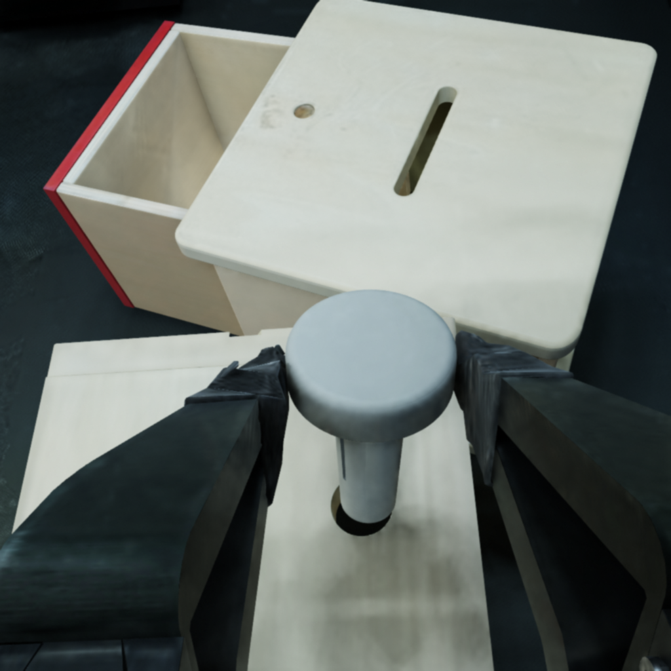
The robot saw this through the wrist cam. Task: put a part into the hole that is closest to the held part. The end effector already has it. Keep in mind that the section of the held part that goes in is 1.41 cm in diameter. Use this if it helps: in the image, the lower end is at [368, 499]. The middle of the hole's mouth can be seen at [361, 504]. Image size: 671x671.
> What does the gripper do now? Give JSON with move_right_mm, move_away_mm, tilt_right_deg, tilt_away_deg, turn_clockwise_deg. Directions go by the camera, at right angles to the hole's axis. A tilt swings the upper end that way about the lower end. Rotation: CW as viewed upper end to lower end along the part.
{"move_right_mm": -1.9, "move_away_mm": 2.6, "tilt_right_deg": -8, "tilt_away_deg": -13, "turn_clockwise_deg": 0}
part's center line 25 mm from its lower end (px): [369, 438]
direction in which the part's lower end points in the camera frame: [0.02, 0.71, 0.71]
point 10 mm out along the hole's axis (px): [358, 492]
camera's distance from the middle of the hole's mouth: 19.5 cm
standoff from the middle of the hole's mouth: 11 mm
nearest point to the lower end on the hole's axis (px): [358, 491]
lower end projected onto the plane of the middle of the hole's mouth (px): [371, 512]
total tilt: 15.6°
